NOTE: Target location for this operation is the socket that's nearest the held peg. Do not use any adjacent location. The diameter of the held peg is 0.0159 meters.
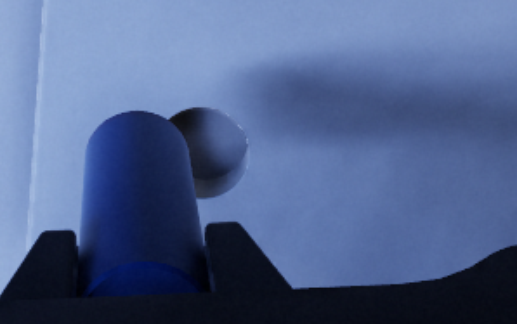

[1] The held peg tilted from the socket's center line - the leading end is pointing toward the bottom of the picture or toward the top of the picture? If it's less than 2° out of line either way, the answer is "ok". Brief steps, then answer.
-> Leading end at (136, 158)
30 mm back along its center line: (141, 248)
If it were straight, that would be at (113, 212)
The difference has a component of 36.7 px toward the bottom of the picture
At about 7.57 px/mm, that's 36.7 / 7.57 = 4.8 mm
Its tail end leans asin(4.8 / 30) = 9° that way, so its leading end points toward the top of the picture
So: Up
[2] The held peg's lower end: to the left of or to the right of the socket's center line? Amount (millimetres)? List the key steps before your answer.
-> Leading end at (136, 158), socket at (201, 153)
Gap along the axis ≈ 31.8 mm
Pushed straight in, it lands at (154, 118)
Its miss has a component of 47.9 px to the left
Scale that way ≈ 5.55 px/mm
Offset = 47.9 / 5.55 = 8.6 mm
So: Left, 8.6 mm
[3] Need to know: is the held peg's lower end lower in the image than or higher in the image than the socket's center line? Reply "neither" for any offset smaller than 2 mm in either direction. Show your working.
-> Leading end at (136, 158), socket at (201, 153)
Gap along the axis ≈ 31.8 mm
Pushed straight in, it lands at (154, 118)
Its miss has a component of 33.7 px toward the top of the picture
Scale that way ≈ 5.41 px/mm
Offset = 33.7 / 5.41 = 6.2 mm
So: Higher
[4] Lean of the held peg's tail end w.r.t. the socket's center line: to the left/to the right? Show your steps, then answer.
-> Leading end at (136, 158)
30 mm back along its center line: (141, 248)
If it were straight, that would be at (113, 212)
The difference has a component of 27.3 px to the right
At about 7.84 px/mm, that's 27.3 / 7.84 = 3.5 mm
Its tail end leans asin(3.5 / 30) = 7° that way, so its leading end points to the left
So: Right
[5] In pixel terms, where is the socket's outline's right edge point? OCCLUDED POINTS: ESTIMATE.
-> (248, 154)
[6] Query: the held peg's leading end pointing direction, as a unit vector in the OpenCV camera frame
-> [0.03, -0.33, 0.94]
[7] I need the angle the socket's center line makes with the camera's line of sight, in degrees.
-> 13°
